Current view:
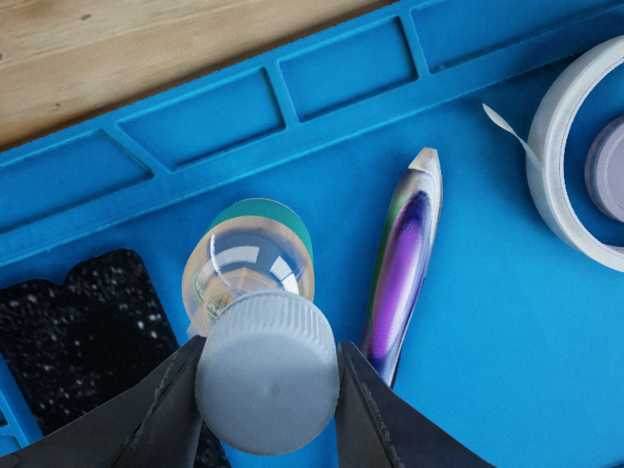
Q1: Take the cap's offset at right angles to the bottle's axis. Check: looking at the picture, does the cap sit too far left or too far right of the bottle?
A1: Too far right

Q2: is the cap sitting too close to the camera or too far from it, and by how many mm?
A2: too close to the camera, 3 mm

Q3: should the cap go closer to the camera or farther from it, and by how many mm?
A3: farther from the camera, 3 mm

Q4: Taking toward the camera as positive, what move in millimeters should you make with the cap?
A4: -3 mm
